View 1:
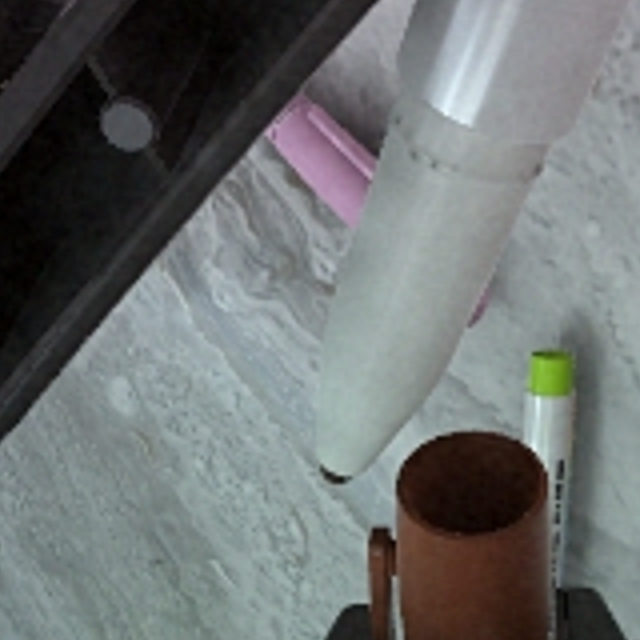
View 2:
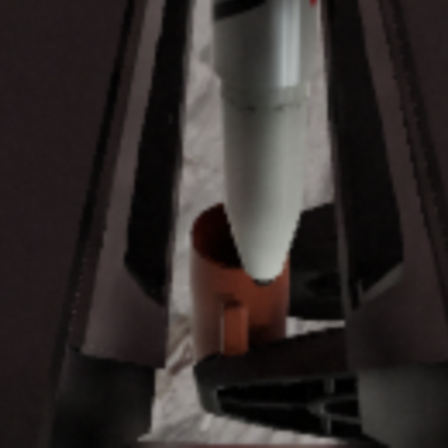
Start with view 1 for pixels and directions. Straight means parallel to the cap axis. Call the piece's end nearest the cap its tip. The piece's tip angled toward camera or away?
away
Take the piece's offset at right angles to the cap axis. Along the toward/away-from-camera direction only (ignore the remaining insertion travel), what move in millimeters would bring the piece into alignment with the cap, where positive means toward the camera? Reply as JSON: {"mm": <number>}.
{"mm": -1.5}
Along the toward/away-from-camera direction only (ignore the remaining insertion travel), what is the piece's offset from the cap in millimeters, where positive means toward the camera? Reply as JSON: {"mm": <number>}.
{"mm": 1.5}
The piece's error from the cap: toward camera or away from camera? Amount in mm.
Toward camera, 1.5 mm.
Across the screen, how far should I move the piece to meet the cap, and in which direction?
9.5 mm to the right
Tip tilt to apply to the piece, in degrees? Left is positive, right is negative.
-19.5°
